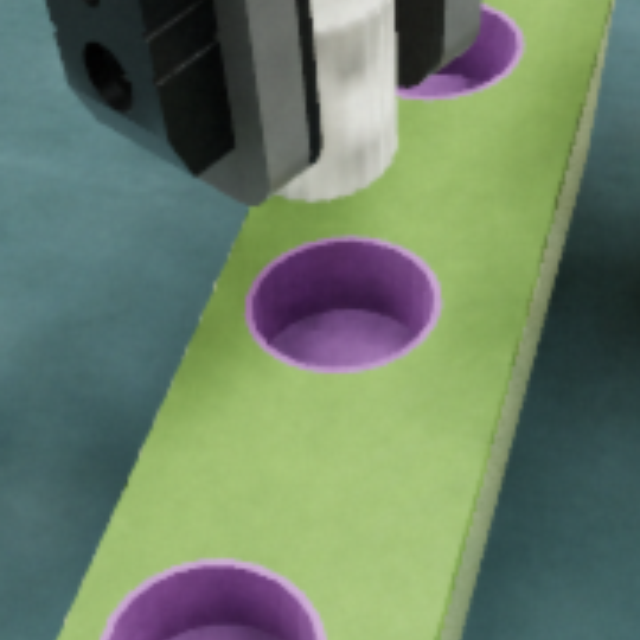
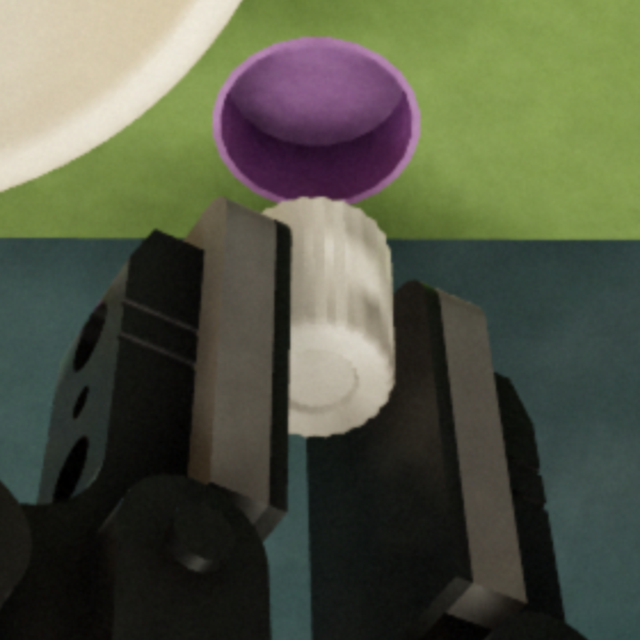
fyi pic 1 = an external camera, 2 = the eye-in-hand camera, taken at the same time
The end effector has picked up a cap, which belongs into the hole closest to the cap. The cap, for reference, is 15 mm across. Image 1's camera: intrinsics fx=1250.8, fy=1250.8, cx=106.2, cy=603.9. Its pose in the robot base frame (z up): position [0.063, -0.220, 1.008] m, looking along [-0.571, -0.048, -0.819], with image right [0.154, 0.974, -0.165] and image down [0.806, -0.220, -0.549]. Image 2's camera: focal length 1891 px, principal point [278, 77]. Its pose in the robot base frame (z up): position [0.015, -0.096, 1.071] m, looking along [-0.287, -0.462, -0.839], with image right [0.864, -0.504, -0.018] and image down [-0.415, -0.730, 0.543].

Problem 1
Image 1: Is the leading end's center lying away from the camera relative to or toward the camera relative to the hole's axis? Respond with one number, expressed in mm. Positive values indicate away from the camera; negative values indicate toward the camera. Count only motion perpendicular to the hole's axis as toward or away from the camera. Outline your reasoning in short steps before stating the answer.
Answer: Image 1: leading end at [319, 153], hole at [341, 302]
Image 2: leading end at [312, 256], hole at [316, 125]
Let g be the gap along the axis, d the offset away from image 1's camera, and s the offset to the right in image 1
s ≈ -2.0 mm
In image 1 it looks 14.7 mm out along the axis: 0.73 g + 0.69 d + 0.01 s = 14.7
In image 2 it looks -0.3 mm across the axis (right is positive): -0.96 d - 0.28 s = -0.3
Solving: g = 19.3 mm, d = 0.9 mm
=> 0.9
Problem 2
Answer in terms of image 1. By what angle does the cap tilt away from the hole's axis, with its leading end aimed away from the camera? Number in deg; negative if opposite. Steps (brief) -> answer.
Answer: If it were straight, the cap would be seen about 53° from end-on
It's seen about 52° from end-on
Its rear end leans 53 - 52 = 1° toward the camera, so its leading end points away from the camera
=> 1
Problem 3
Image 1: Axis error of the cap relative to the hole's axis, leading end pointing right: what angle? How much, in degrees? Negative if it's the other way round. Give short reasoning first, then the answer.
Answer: Leading end at [319, 153]
10 mm back along its center line: [316, 64]
If it were straight, that would be at [317, 63]
The difference has a component of 0.8 px left
At about 10.83 px/mm, that's 0.8 / 10.83 = 0.1 mm
Its rear end leans asin(0.1 / 10) = 1° that way, so its leading end points right
=> 1
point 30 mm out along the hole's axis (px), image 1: [338, 61]
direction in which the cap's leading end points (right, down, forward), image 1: [0.17, 0.53, 0.83]
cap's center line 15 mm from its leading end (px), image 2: [315, 360]
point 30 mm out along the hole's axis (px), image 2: [315, 310]
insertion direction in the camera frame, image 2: [0.02, -0.54, 0.84]
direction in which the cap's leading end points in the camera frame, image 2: [0.00, -0.55, 0.84]
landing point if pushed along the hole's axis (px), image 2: [313, 142]
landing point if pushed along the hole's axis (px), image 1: [324, 297]
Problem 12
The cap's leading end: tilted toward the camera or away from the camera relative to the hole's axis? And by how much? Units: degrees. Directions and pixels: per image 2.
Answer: 0 degrees
